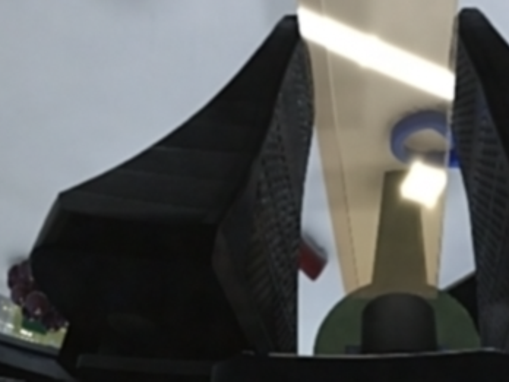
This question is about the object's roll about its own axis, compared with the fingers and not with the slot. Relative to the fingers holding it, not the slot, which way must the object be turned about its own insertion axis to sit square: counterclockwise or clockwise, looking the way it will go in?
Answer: Counterclockwise
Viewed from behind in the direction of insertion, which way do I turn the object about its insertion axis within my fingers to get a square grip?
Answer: Anticlockwise
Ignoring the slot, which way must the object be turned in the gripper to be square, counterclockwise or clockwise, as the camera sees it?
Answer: It must be turned counterclockwise in the gripper.
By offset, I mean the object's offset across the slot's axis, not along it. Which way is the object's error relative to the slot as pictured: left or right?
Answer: Right
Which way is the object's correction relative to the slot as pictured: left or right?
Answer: Left
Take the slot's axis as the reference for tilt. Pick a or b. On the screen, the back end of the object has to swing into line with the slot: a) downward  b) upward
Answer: a
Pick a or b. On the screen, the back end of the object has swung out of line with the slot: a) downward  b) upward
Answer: b
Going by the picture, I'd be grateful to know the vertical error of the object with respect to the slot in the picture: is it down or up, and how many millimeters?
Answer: Up, 14.3 mm
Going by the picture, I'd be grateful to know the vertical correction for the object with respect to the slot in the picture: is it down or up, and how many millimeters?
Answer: Down, 14.3 mm
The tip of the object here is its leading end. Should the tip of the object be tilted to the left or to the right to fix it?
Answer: The tip should be tilted to the right.
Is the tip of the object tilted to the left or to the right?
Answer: The tip is tilted to the left.
